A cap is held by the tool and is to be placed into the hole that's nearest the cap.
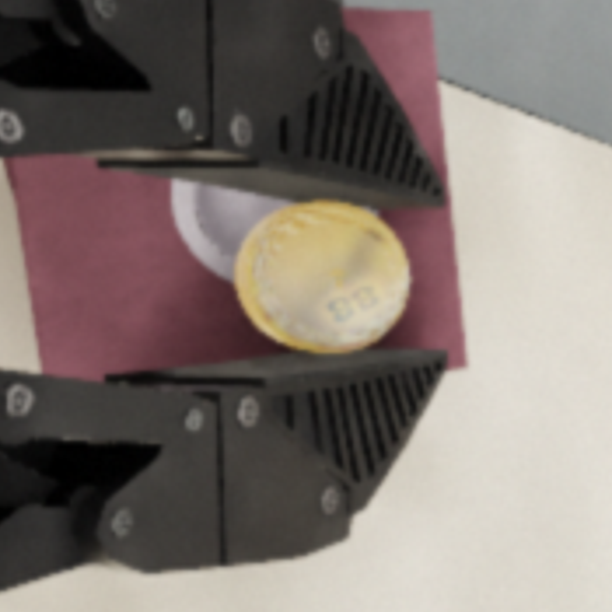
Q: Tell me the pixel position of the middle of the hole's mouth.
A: (279, 200)
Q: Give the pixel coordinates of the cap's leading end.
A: (316, 277)
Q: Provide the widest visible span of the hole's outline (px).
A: 170 px
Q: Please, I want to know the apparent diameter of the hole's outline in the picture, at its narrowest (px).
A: 150 px
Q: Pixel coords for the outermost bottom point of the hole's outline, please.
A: (282, 276)
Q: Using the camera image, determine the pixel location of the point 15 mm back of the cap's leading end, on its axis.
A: (332, 277)
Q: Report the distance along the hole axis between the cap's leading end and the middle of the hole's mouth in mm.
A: Unclear when looking along the axis: probably 8 to 33 mm. A look from the side would settle it.
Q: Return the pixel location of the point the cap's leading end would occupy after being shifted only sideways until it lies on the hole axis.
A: (278, 196)
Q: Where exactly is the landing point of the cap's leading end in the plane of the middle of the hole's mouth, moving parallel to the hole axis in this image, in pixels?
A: (315, 276)
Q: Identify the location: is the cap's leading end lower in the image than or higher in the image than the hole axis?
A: lower
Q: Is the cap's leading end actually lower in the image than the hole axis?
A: yes
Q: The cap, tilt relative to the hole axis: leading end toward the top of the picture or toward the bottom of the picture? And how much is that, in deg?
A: 0.0°
